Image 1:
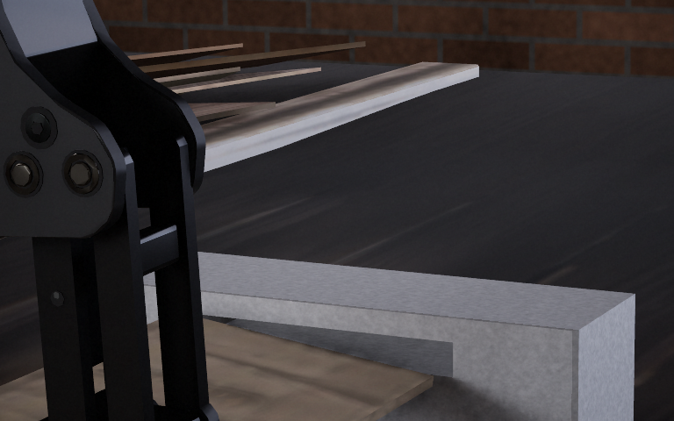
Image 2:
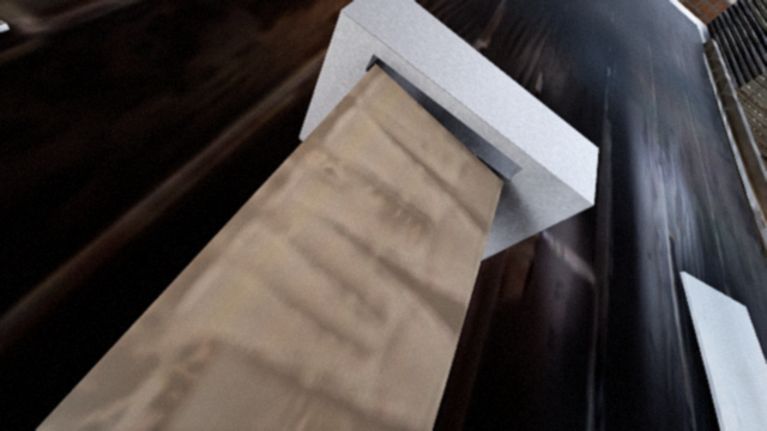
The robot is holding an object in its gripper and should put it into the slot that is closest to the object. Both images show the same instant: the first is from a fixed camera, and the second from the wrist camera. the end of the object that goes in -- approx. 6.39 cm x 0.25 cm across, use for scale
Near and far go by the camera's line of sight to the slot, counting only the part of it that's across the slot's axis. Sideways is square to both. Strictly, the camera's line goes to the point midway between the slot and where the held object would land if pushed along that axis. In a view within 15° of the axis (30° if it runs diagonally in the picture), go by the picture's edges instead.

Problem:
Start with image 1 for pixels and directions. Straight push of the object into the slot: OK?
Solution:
Not yet. Twist the object 7° counterclockwise, as seen from its tail end. Then slide it straight in.
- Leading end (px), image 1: (301, 348)
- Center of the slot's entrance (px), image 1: (311, 343)
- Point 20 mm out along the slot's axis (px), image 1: (268, 365)
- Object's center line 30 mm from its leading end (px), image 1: (237, 380)
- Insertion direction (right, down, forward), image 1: [0.45, -0.18, 0.88]
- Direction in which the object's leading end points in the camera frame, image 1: [0.43, -0.17, 0.89]
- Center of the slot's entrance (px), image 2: (444, 120)
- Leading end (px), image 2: (441, 128)
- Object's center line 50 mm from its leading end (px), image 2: (387, 228)
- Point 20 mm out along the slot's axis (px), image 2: (426, 151)
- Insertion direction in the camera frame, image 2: [0.42, -0.70, 0.58]
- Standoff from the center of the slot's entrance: 5.5 mm
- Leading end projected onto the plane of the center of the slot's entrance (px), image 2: (445, 120)
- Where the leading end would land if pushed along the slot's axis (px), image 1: (312, 342)
